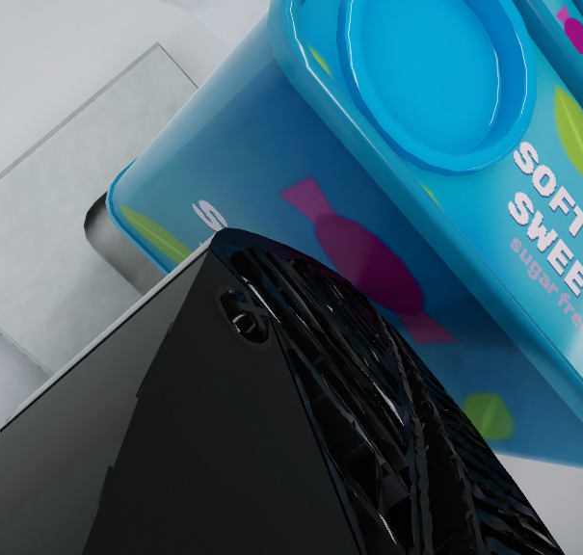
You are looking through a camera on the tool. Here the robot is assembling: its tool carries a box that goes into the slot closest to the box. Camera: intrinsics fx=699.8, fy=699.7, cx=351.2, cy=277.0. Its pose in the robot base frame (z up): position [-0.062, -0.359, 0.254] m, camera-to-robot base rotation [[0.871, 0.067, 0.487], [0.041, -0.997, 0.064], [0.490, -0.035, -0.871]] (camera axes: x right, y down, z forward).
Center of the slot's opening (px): [227, 285]
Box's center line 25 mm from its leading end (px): [311, 267]
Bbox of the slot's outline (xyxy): [68, 133, 356, 428]
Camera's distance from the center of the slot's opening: 22.0 cm
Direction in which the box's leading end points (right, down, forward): [-0.49, 0.11, 0.87]
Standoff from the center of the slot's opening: 44.9 mm
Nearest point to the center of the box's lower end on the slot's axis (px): [286, 281]
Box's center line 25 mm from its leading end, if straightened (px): [312, 275]
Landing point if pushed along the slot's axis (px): [211, 284]

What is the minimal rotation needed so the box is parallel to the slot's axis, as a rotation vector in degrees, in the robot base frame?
[4, 0, 0]

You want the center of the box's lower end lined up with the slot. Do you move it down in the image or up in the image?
Down

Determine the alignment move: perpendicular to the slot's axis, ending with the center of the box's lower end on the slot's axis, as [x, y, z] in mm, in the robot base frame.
[5.1, -0.2, 0.0]

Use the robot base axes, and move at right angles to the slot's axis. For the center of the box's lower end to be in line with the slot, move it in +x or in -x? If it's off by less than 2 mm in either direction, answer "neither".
+x

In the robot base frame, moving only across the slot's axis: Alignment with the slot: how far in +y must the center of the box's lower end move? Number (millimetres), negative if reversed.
-0.2

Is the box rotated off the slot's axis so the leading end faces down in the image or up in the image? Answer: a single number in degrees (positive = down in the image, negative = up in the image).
4

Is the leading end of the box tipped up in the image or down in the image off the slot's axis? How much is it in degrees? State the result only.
4 degrees down

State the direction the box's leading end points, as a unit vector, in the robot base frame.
[0.01, -0.07, -1.00]

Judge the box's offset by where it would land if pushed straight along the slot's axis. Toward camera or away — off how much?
5.0 mm toward the camera.

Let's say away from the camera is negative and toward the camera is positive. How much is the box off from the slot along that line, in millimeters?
+5.0 mm
